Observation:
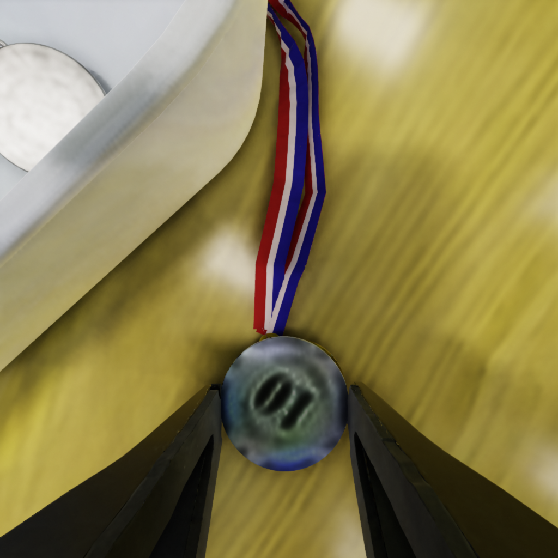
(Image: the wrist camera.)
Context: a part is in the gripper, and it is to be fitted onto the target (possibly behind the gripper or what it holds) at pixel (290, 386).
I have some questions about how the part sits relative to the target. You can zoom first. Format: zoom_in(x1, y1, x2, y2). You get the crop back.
zoom_in(160, 290, 360, 490)
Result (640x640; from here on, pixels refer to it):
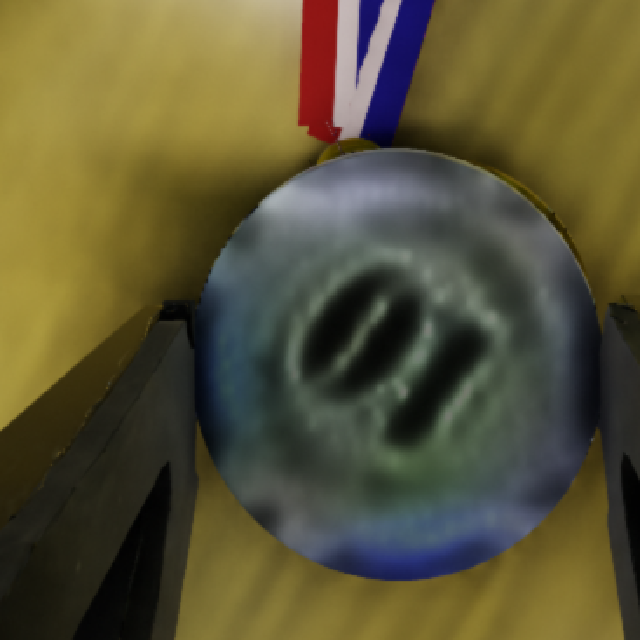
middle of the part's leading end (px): (396, 352)
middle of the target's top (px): (417, 309)
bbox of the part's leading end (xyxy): [197, 149, 598, 563]
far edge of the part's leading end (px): (391, 564)
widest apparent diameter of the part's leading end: 418 px
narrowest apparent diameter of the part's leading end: 400 px
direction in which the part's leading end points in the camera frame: [0.03, 0.10, 0.99]
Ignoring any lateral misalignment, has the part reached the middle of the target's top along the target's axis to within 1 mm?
no
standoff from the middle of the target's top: 8.7 mm
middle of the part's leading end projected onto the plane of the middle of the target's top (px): (398, 310)
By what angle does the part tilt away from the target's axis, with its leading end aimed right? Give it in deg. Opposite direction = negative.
-0.2
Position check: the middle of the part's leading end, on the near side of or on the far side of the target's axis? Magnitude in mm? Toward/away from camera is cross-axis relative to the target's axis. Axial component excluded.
0.2 mm to the far side
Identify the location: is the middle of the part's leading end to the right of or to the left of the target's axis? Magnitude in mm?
2.1 mm left
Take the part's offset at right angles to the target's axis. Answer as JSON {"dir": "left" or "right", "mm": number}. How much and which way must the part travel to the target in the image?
{"dir": "right", "mm": 2.1}
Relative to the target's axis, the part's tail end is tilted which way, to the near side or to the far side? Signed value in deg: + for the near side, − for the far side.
11.6
